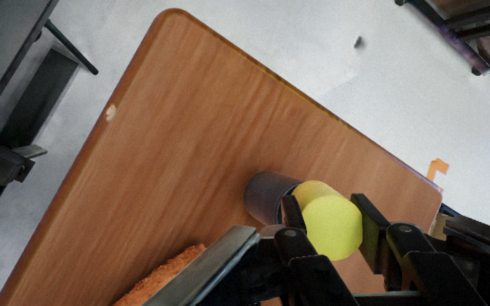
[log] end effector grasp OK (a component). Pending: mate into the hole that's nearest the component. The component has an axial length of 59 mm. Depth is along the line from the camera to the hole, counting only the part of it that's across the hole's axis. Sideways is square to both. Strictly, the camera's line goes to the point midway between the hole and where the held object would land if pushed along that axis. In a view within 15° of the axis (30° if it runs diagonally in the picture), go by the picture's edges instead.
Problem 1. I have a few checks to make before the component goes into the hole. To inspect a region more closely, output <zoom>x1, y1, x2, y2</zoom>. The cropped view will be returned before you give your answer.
<zoom>220, 96, 430, 306</zoom>
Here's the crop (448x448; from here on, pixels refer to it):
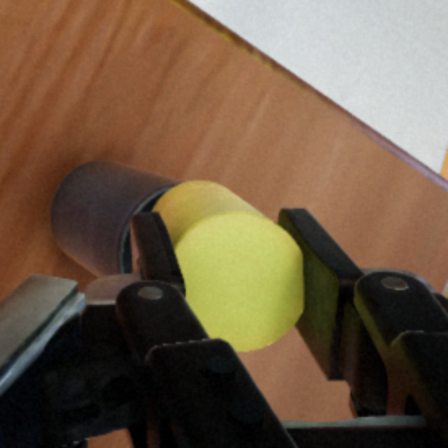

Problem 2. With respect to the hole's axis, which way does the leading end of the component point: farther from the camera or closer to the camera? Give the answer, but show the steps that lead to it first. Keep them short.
Leading end at (198, 230)
50 mm back along its center line: (229, 271)
If it were straight, that would be at (321, 280)
The difference has a component of 72.3 px closer to the camera
At about 3.49 px/mm, that's 72.3 / 3.49 = 20.7 mm
Its back end leans asin(20.7 / 50) = 24° that way, so its leading end points farther from the camera
Answer: Farther

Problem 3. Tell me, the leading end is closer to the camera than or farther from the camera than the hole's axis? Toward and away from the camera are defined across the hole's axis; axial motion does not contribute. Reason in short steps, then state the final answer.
Leading end at (198, 230), hole at (180, 250)
Gap along the axis ≈ 18.5 mm
Pushed straight in, it lands at (166, 216)
Its miss has a component of 26.1 px closer to the camera
Scale that way ≈ 2.64 px/mm
Offset = 26.1 / 2.64 = 9.9 mm
Answer: Closer
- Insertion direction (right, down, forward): [-0.37, -0.09, 0.93]
